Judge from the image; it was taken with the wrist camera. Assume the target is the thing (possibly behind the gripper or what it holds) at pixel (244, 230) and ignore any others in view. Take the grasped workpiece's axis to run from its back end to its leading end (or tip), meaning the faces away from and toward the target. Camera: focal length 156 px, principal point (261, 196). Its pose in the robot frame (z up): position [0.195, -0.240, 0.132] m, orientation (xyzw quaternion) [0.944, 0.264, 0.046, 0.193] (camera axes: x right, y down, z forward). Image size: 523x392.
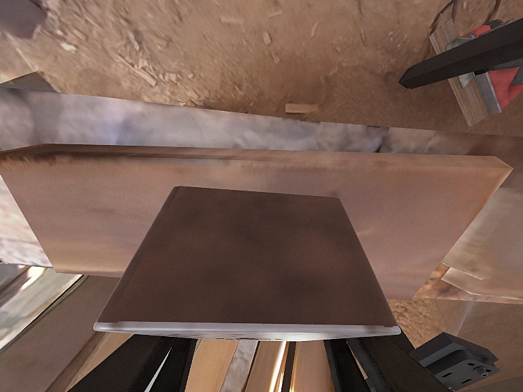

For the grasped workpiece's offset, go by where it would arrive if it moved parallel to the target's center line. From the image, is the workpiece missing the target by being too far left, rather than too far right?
No

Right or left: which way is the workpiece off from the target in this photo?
It's off to the right.

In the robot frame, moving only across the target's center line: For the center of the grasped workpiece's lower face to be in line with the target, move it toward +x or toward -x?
-x

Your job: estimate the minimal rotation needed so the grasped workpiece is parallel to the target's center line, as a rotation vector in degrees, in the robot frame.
[-20, -13, 0]

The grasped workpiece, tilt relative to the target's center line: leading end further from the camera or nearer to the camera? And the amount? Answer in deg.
24° nearer

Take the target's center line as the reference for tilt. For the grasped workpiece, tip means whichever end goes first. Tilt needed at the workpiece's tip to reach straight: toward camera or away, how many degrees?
Away, 24°

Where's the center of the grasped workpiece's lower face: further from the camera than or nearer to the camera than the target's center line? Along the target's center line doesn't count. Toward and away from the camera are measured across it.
nearer

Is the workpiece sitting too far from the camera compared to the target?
No

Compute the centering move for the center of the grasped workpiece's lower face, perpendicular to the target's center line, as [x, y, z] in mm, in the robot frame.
[-11.9, -8.3, 0.0]

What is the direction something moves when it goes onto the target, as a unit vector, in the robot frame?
[0.00, 0.00, -1.00]

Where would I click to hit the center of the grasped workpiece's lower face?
(260, 261)

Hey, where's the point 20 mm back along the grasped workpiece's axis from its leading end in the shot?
(260, 298)

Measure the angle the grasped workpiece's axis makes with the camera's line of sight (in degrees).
69

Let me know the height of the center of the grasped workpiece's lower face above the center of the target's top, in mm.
34.7

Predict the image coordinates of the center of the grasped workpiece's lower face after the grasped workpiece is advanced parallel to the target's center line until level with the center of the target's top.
(261, 229)
